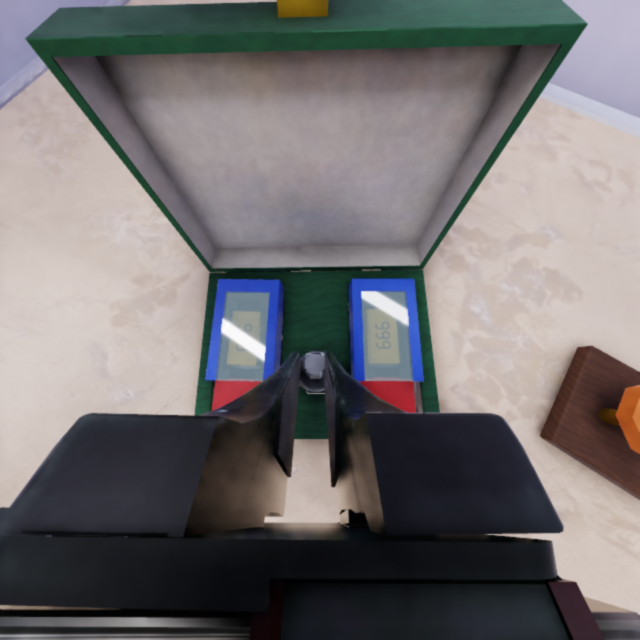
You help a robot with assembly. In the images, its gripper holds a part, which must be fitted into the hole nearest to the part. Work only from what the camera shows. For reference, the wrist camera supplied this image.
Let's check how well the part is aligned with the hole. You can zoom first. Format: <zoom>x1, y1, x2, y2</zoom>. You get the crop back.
<zoom>280, 330, 380, 430</zoom>
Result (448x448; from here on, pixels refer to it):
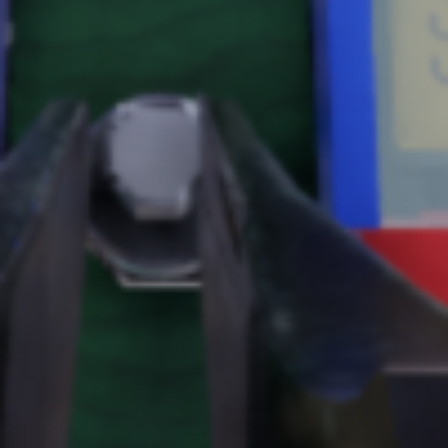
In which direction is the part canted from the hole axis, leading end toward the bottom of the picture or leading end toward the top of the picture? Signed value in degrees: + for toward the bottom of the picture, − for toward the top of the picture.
12
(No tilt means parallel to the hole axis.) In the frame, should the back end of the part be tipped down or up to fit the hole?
down
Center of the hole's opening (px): [161, 193]
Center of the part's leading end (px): [162, 193]
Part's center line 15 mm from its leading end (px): [159, 173]
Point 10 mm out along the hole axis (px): [159, 193]
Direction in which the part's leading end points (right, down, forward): [0.01, 0.41, 0.91]
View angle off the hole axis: 2°
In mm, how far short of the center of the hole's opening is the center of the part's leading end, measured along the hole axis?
Can't tell exactly from nearly end-on: probably 0 to 6 mm. A look from the side would help.
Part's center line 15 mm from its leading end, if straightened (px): [159, 194]
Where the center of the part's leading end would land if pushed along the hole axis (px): [163, 193]
